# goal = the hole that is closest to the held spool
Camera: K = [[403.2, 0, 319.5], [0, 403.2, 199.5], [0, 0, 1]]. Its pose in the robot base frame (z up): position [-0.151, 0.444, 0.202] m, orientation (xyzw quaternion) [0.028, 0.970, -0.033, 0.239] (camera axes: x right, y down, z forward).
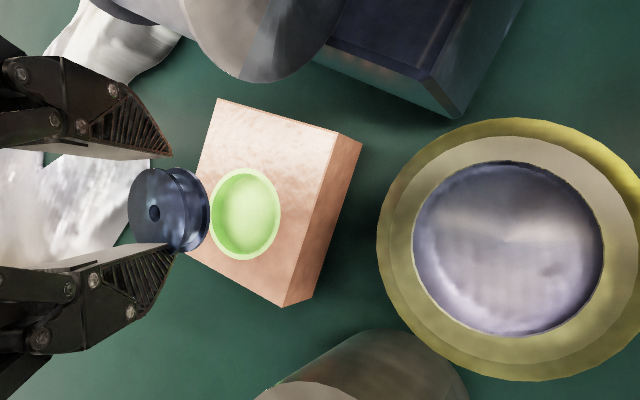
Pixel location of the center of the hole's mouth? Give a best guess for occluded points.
[242, 213]
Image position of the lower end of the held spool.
[180, 210]
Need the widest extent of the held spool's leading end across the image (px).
84 px
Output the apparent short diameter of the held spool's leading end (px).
56 px
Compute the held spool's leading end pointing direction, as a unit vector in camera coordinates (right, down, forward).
[0.53, -0.08, 0.85]
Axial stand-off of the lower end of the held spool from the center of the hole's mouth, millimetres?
31 mm
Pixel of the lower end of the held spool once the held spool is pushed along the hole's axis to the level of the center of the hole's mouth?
[224, 211]
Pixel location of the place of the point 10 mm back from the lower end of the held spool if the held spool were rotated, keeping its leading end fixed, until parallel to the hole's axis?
[163, 209]
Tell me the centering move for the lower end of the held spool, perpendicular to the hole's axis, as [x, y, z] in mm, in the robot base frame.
[-12.2, 1.8, 0.0]
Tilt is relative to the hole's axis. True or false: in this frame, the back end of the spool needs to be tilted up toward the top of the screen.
True
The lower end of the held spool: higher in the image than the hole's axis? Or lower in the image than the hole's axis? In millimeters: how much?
higher, 1 mm
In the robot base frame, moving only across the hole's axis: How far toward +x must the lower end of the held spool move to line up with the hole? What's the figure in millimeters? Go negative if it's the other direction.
-12
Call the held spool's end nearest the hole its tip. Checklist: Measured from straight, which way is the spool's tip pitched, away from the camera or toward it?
The tip is pitched 4° toward the camera.
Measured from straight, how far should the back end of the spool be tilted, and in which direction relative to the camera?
4°, toward the camera
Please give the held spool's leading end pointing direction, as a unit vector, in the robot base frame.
[-0.08, -0.13, -0.99]
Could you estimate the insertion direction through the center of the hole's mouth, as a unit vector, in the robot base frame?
[0.00, 0.00, -1.00]
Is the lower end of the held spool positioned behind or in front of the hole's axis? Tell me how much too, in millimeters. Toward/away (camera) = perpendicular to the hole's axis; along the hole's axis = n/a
behind, 12 mm
